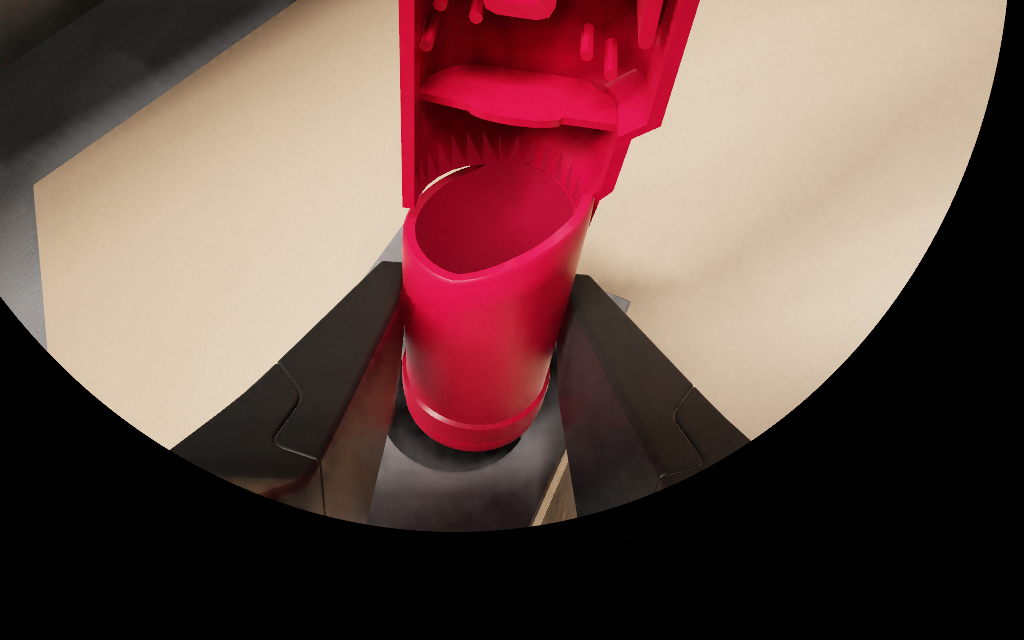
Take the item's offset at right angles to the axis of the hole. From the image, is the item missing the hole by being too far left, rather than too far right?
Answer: No

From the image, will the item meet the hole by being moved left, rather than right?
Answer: Yes

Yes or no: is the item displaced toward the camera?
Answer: No
